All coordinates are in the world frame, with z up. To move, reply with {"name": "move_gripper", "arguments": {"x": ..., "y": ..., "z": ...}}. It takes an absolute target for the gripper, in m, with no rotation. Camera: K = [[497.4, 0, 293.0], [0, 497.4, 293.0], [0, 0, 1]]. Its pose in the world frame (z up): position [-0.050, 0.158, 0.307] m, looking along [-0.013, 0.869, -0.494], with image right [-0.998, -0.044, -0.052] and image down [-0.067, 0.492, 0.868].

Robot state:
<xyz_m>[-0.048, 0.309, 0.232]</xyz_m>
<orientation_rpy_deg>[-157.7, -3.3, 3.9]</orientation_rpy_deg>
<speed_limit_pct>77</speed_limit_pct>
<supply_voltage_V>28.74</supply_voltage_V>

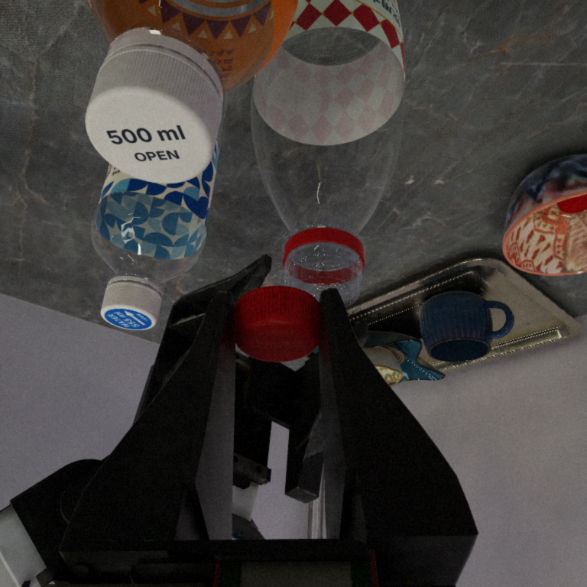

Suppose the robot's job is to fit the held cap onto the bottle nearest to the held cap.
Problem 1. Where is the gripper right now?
[-0.048, 0.309, 0.232]
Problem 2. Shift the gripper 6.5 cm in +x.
{"name": "move_gripper", "arguments": {"x": 0.017, "y": 0.309, "z": 0.232}}
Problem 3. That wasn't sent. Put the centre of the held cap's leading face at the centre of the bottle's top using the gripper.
{"name": "move_gripper", "arguments": {"x": -0.063, "y": 0.306, "z": 0.226}}
